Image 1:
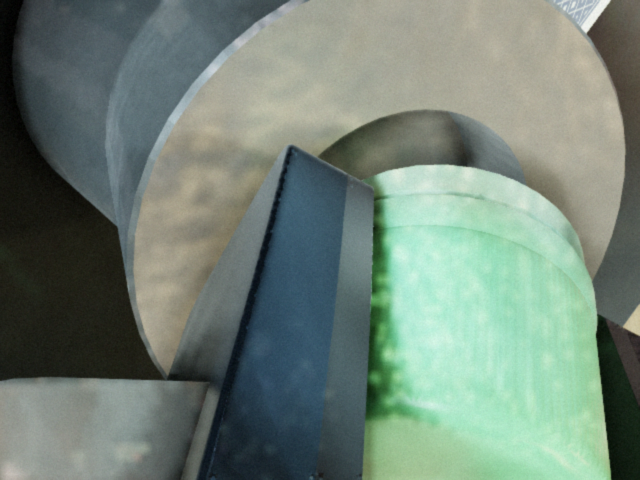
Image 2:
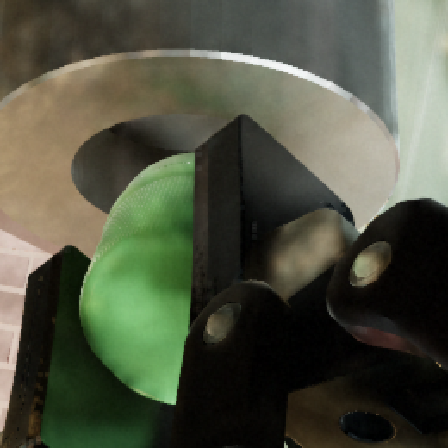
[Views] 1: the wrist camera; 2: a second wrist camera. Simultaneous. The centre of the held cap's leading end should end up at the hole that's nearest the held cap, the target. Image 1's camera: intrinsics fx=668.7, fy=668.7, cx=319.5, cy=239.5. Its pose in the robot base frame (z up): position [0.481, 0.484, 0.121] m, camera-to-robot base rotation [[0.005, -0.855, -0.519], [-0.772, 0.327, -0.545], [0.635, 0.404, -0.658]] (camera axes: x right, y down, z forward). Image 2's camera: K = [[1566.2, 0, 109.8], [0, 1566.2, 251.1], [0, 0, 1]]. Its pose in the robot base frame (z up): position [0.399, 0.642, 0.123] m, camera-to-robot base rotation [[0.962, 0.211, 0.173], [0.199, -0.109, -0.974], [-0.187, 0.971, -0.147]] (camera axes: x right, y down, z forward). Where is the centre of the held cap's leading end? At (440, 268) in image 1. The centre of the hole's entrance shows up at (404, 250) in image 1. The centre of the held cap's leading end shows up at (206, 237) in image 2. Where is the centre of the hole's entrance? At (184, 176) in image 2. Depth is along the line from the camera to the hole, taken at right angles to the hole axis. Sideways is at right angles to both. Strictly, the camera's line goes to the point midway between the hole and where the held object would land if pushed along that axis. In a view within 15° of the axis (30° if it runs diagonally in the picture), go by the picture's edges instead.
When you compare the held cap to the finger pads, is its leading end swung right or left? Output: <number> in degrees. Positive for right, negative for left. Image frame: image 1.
0
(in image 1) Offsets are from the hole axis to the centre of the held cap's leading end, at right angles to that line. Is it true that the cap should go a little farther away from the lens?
Yes
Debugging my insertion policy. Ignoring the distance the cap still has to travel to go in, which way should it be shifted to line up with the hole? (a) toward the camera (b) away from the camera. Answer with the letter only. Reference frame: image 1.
b
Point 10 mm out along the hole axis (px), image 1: (449, 298)
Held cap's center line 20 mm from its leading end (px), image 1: (423, 468)
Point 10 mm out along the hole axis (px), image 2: (182, 241)
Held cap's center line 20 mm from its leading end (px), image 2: (181, 312)
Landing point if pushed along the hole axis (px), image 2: (208, 178)
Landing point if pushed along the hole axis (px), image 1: (399, 225)
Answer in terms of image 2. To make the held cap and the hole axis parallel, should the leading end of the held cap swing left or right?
Left
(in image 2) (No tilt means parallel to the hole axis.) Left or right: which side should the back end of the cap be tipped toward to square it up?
Right
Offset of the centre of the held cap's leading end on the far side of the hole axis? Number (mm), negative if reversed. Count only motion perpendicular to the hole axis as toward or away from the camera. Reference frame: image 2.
0
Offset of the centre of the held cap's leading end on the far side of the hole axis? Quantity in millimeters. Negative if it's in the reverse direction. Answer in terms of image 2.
0
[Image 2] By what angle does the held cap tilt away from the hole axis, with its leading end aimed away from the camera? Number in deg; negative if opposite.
+34
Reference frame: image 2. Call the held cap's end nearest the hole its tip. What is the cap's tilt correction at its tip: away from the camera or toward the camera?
The tip needs 34° toward the camera.
